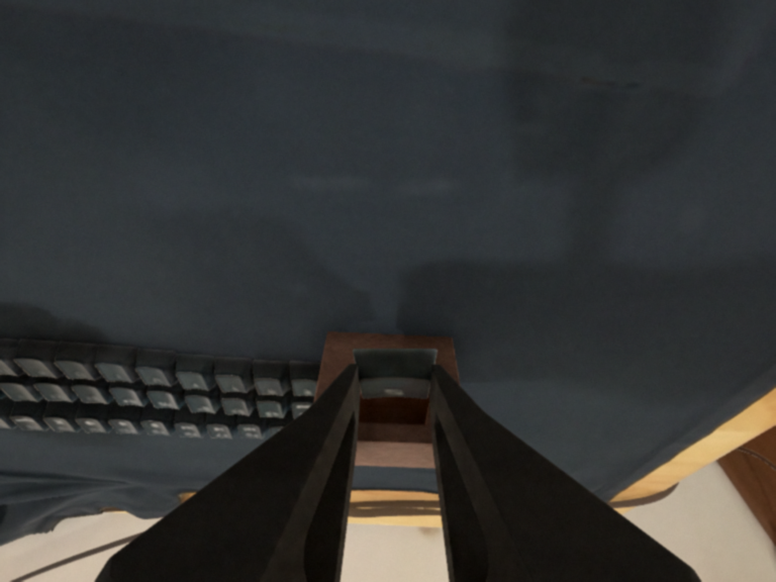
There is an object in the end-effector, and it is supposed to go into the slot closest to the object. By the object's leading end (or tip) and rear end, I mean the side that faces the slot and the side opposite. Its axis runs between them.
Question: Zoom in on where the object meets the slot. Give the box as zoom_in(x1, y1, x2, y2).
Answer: zoom_in(300, 290, 460, 450)
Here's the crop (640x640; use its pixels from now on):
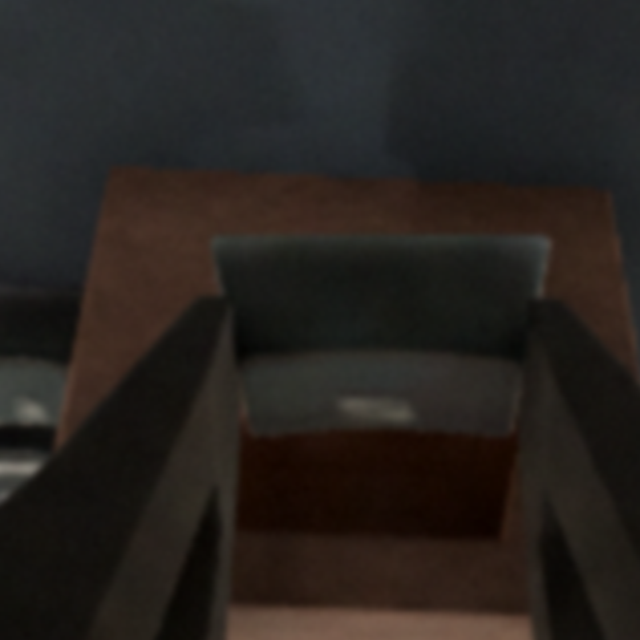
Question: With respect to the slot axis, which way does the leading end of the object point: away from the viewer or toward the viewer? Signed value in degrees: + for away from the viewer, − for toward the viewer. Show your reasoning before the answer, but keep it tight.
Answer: Leading end at (379, 390)
10 mm back along its center line: (379, 330)
If it were straight, that would be at (387, 322)
The difference has a component of 8.8 px toward the viewer
At about 9.99 px/mm, that's 8.8 / 9.99 = 0.9 mm
Its rear end leans asin(0.9 / 10) = 5° that way, so its leading end points away from the viewer
So: 5
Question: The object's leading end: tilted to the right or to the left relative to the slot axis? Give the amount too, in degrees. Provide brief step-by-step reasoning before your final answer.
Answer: Leading end at (379, 390)
10 mm back along its center line: (379, 330)
If it were straight, that would be at (387, 322)
The difference has a component of 7.0 px to the left
At about 12.03 px/mm, that's 7.0 / 12.03 = 0.6 mm
Its rear end leans asin(0.6 / 10) = 3° that way, so its leading end points to the right
So: 3° right
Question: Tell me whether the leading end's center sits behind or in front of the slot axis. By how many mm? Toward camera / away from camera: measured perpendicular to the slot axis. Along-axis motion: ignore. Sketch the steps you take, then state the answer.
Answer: Leading end at (379, 390), slot at (370, 473)
Gap along the axis ≈ 13.0 mm
Pushed straight in, it lands at (370, 468)
Its miss has a component of 4.6 px away from the viewer
Scale that way ≈ 9.66 px/mm
Offset = 4.6 / 9.66 = 0.5 mm
So: 0.5 mm behind
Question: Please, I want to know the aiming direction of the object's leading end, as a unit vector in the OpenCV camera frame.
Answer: [0.01, 0.70, 0.72]
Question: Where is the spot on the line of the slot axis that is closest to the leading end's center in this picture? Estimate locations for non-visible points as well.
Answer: (379, 395)
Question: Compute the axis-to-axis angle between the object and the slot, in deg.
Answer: 6
